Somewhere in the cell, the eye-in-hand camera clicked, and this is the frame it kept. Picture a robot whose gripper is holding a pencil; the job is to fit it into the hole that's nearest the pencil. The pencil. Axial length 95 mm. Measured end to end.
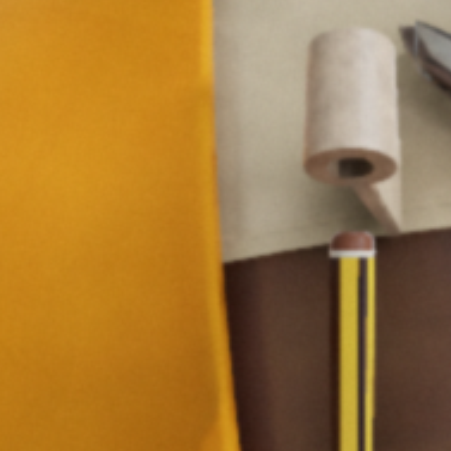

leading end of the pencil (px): [352, 231]
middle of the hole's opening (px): [350, 168]
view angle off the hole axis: 65°
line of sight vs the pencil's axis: 90°
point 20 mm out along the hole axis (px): [350, 282]
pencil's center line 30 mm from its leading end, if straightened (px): [353, 428]
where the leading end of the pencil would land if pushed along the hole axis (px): [352, 155]
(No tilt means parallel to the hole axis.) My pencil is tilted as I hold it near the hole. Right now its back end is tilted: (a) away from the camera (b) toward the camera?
a
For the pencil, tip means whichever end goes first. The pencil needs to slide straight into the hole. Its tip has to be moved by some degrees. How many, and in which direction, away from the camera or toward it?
19 degrees, away from the camera.
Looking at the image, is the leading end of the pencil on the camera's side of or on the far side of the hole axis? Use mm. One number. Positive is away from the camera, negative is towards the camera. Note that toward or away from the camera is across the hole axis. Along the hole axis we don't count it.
-5.0
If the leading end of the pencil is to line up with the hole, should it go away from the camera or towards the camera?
away
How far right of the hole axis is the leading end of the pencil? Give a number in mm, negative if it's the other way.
0.3
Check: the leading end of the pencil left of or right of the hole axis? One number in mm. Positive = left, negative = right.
-0.3
